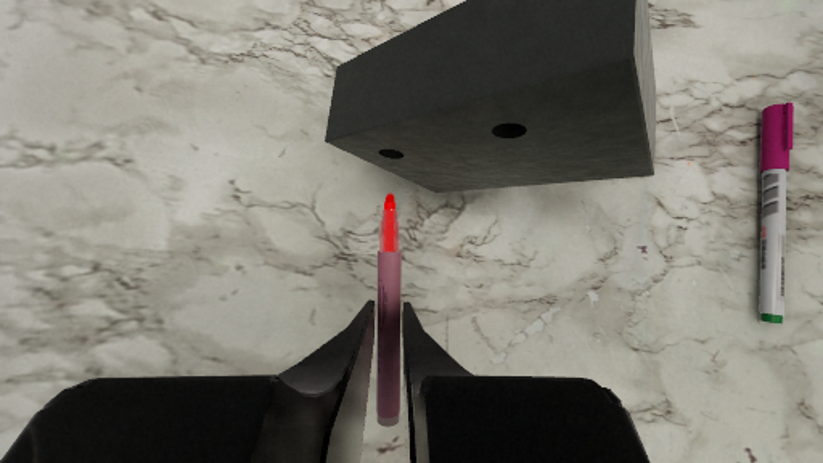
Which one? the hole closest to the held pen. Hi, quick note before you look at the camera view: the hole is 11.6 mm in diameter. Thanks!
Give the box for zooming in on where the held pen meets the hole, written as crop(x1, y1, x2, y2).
crop(280, 120, 470, 310)
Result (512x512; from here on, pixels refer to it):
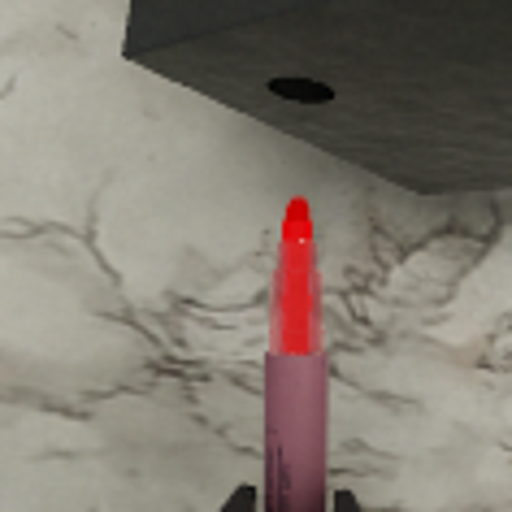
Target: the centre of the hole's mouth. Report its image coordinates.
[301, 90]
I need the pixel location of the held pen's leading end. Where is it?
[297, 196]
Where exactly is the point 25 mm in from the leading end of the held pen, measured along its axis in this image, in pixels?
[296, 346]
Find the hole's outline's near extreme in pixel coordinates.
[302, 77]
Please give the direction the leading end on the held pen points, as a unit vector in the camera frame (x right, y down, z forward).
[0.01, -1.00, -0.04]
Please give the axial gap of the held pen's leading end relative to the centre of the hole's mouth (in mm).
18.1
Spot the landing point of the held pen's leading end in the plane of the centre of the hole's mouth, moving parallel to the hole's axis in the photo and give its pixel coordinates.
[311, 92]
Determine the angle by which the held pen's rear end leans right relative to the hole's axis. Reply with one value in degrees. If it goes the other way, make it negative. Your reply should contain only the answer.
7
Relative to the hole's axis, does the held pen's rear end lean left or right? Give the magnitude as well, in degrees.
7 degrees right
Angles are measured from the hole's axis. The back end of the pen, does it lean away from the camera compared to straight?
Yes
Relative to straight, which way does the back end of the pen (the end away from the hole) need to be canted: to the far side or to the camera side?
Camera side
